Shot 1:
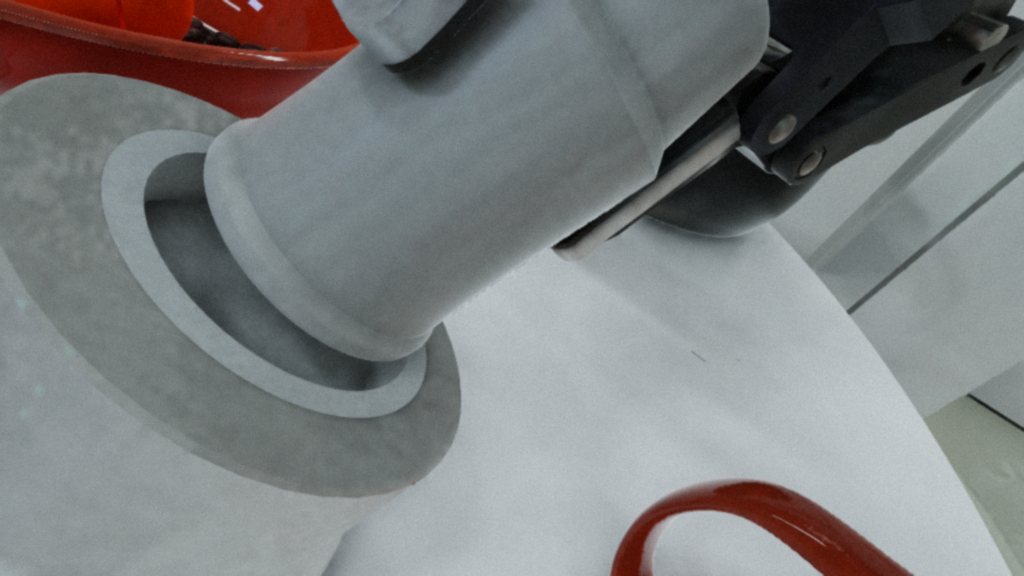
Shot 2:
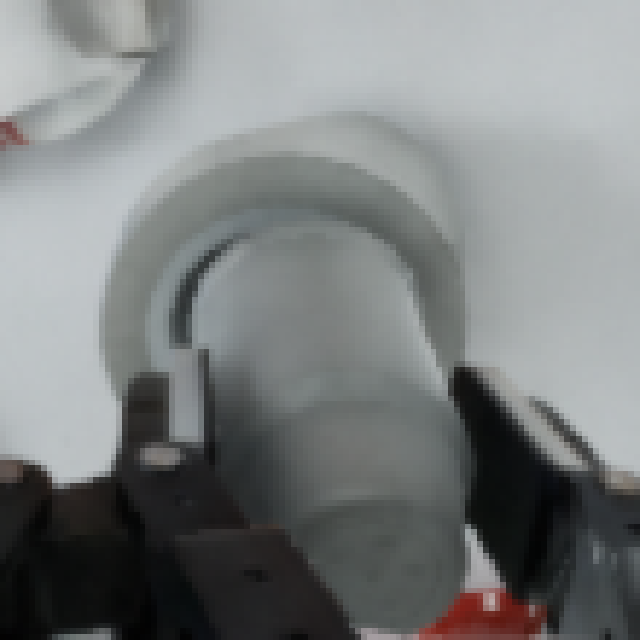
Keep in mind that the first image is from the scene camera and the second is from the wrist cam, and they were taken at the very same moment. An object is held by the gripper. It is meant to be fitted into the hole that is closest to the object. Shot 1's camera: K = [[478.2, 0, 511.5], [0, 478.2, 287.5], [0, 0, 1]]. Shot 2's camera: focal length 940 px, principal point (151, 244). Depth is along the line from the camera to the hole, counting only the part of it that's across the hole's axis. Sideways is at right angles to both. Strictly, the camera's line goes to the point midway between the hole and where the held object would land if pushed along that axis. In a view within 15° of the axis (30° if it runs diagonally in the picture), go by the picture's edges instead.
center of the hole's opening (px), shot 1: (304, 267)
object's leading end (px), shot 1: (331, 246)
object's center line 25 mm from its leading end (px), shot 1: (444, 163)
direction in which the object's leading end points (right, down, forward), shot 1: [-0.82, 0.51, 0.27]
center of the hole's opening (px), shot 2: (280, 334)
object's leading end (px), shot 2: (304, 319)
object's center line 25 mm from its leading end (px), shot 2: (320, 387)
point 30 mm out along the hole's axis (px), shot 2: (292, 402)
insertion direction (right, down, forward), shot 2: [0.06, -0.31, 0.95]
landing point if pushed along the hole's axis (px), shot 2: (302, 314)
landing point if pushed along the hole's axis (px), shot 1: (320, 256)
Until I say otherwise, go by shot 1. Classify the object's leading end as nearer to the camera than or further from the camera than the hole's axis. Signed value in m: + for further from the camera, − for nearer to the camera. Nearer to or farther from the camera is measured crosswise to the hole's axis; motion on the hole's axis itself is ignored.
0.0063
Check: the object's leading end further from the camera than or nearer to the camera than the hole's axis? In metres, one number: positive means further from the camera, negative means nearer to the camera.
0.0063
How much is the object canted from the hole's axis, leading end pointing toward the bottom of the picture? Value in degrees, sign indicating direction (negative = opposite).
-5
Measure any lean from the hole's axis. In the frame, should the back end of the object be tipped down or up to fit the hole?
up
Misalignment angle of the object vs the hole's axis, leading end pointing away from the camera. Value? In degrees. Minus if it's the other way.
4
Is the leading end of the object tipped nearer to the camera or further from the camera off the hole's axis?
further
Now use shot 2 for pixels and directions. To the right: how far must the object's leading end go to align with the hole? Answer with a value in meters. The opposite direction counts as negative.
-0.0053
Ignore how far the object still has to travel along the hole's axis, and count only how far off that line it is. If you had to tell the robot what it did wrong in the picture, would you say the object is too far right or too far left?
I'd say it's too far right.
